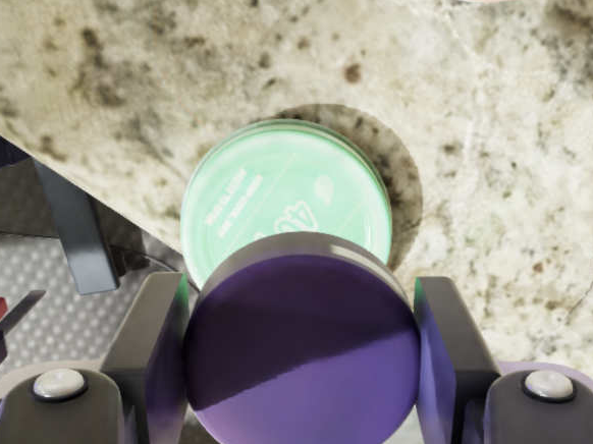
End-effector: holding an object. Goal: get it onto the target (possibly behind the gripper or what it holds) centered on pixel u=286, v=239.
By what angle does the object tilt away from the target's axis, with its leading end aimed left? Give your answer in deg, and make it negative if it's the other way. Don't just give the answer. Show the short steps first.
Leading end at (303, 337)
10 mm back along its center line: (303, 363)
If it were straight, that would be at (303, 363)
The difference has a component of 0.1 px left
At about 5.99 px/mm, that's 0.1 / 5.99 = 0.0 mm
Its rear end leans asin(0.0 / 10) = 0° that way
So: 0
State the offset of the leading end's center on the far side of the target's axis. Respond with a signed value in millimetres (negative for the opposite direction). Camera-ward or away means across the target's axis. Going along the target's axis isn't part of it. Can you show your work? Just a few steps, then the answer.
Leading end at (303, 337), target at (286, 239)
Gap along the axis ≈ 102.9 mm
Pushed straight on, it lands at (300, 200)
Its miss has a component of 38.8 px to the near side
Scale that way ≈ 3.02 px/mm
Offset = 38.8 / 3.02 = 12.8 mm
So: -12.8
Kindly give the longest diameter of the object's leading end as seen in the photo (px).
222
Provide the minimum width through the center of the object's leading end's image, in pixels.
200
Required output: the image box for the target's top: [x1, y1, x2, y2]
[179, 129, 391, 334]
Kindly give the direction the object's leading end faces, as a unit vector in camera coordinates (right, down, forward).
[-0.04, -0.43, 0.90]
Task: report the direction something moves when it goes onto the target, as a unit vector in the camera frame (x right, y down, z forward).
[-0.04, -0.43, 0.90]
